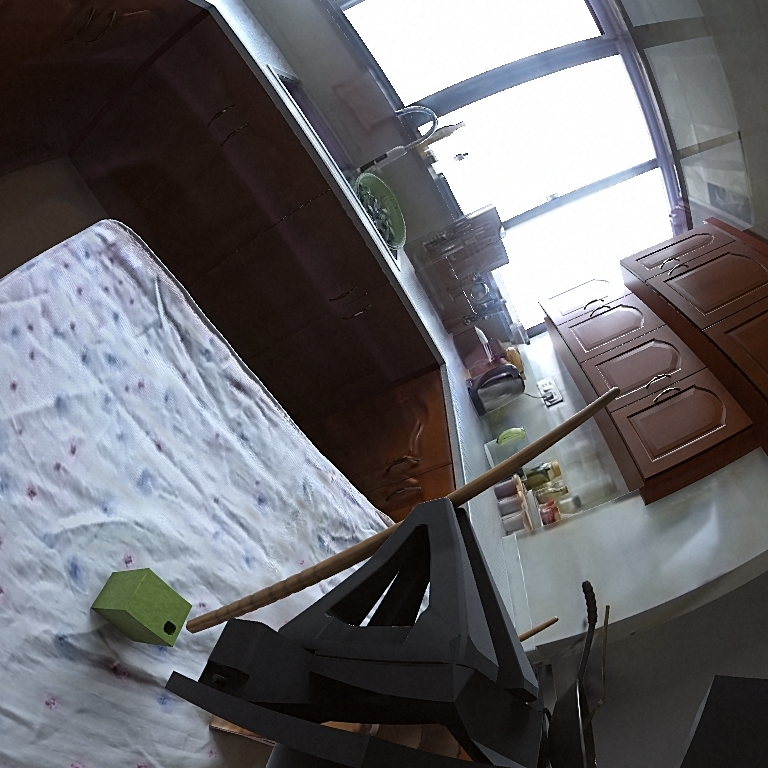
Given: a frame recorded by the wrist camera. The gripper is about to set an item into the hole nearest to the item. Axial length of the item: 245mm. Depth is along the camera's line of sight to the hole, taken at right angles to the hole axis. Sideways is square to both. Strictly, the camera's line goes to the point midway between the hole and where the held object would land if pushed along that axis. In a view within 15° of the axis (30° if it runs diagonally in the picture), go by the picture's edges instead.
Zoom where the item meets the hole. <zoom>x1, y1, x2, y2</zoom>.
<zoom>150, 570, 250, 670</zoom>
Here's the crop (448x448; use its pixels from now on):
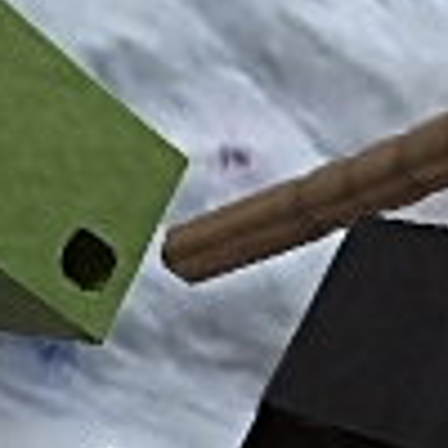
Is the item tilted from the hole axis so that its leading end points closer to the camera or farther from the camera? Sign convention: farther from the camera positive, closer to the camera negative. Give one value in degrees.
-3
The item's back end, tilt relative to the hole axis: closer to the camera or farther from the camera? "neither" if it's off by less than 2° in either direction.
Farther
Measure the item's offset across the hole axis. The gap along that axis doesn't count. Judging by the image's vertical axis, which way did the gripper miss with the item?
Up
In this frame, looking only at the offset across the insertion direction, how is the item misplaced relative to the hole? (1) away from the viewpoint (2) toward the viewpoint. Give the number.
1
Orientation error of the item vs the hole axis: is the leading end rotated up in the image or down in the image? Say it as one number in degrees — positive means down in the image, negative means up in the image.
+14
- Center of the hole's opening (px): (88, 261)
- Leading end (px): (181, 256)
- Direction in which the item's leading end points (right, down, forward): [-0.83, 0.55, 0.13]
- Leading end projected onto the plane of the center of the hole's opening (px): (117, 253)
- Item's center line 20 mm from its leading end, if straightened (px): (276, 258)
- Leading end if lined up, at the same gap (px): (152, 265)
